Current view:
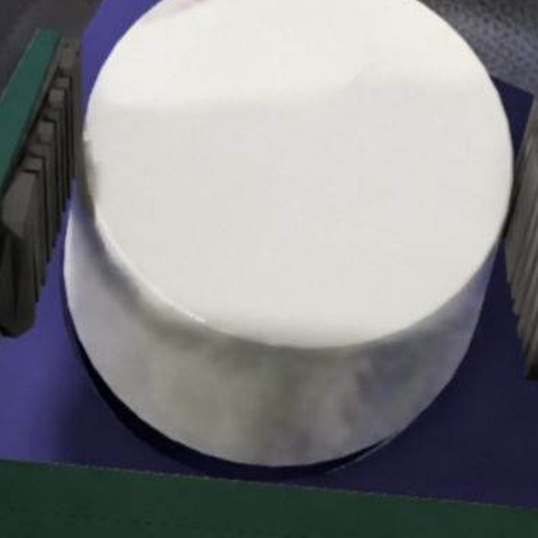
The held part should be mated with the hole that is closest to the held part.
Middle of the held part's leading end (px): [277, 254]
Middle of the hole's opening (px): [269, 266]
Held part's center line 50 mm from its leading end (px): [302, 137]
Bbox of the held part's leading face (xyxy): [64, 74, 481, 465]
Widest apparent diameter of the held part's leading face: 417 px
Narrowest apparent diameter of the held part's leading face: 389 px
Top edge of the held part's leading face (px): [277, 73]
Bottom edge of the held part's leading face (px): [277, 467]
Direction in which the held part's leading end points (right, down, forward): [-0.12, 0.46, 0.88]
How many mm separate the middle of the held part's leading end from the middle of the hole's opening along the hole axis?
Can't tell exactly when looking along the axis: roughly 2 to 27 mm. A side view would settle it.
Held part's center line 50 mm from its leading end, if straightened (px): [295, 188]
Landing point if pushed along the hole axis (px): [274, 266]
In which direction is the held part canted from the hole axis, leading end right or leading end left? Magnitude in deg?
Left, 1°
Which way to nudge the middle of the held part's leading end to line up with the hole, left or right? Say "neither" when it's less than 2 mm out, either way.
neither
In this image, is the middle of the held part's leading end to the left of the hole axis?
No
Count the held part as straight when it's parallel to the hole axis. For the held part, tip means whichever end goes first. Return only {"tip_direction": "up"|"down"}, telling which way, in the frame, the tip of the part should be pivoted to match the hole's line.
{"tip_direction": "up"}
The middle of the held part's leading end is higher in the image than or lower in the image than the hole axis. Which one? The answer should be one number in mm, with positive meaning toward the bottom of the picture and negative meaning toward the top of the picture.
-0.2
